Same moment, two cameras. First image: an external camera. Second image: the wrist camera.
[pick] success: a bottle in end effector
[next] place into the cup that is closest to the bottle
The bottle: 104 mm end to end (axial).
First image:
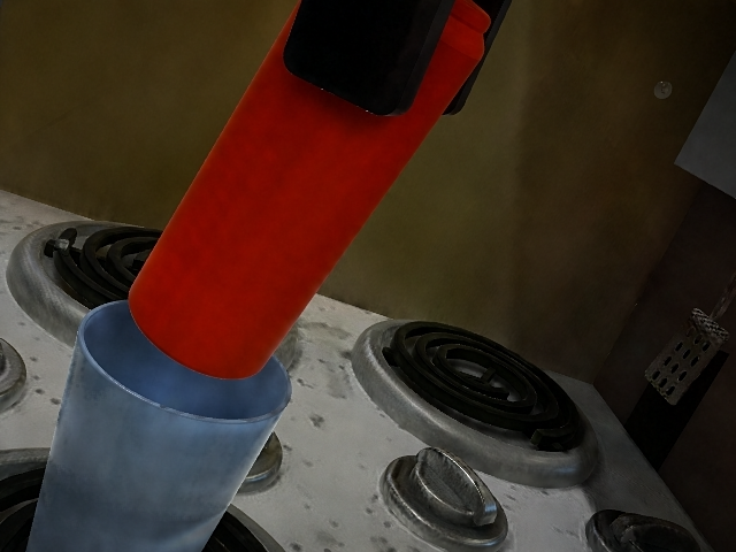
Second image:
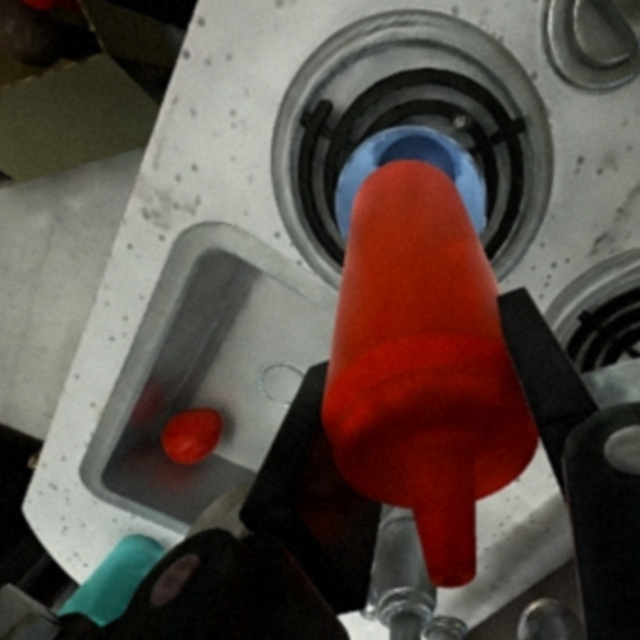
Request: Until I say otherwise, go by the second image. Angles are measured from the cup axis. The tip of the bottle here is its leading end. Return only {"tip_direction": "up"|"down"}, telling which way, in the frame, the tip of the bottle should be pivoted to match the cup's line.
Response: {"tip_direction": "down"}
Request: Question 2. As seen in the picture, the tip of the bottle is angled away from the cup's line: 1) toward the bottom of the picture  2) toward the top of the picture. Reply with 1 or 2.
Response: 2
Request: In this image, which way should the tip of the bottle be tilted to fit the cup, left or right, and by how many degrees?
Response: Right, 5 degrees
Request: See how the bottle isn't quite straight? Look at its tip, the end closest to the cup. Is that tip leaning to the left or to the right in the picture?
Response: Left
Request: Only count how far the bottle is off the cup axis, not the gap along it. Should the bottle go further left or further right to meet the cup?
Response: right
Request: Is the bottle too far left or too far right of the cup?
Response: left
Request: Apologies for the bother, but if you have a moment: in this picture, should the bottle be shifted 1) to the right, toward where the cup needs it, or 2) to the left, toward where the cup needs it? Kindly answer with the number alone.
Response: 1
